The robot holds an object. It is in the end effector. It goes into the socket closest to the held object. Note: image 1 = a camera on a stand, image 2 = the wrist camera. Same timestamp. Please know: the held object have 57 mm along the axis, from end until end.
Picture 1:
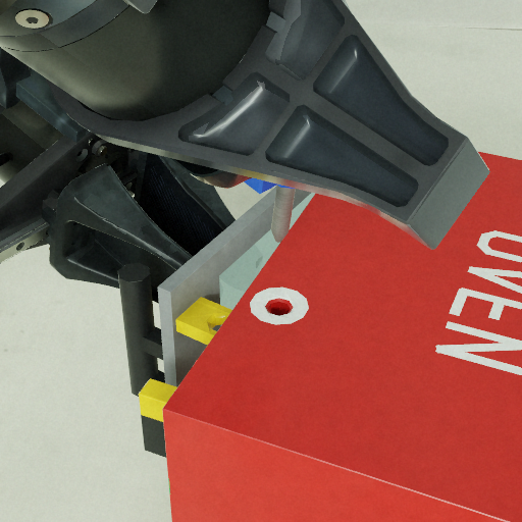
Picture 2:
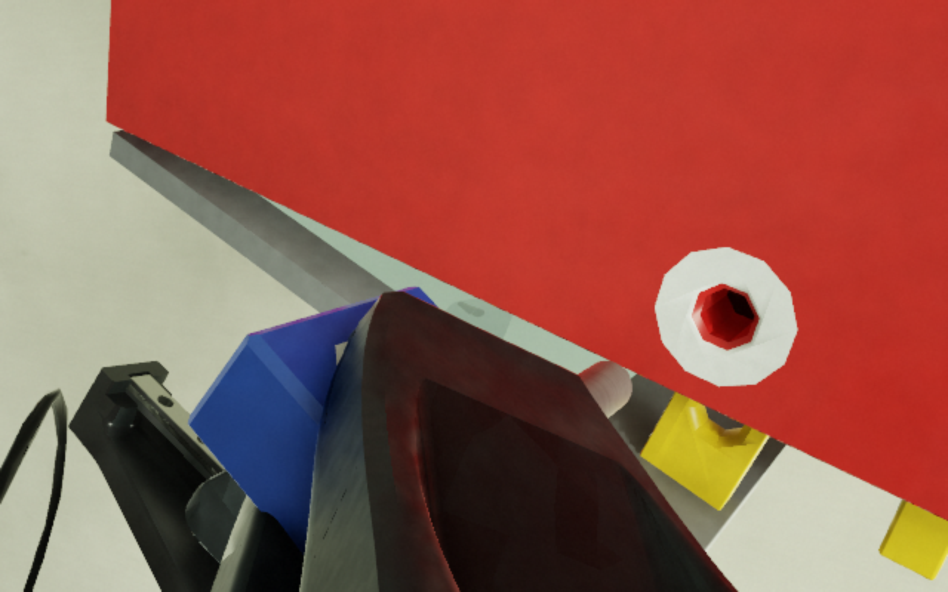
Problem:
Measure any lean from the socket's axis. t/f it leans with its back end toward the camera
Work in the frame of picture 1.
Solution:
true
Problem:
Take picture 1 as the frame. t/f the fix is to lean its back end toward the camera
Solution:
false
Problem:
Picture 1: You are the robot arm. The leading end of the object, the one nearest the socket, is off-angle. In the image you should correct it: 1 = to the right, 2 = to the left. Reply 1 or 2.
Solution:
1
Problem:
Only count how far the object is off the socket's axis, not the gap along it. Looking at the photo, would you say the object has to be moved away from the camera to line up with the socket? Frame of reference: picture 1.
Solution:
No
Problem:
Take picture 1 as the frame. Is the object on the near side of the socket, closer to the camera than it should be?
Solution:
No
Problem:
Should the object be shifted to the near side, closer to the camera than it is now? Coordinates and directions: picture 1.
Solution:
Yes
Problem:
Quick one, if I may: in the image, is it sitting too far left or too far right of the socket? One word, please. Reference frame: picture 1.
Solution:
left
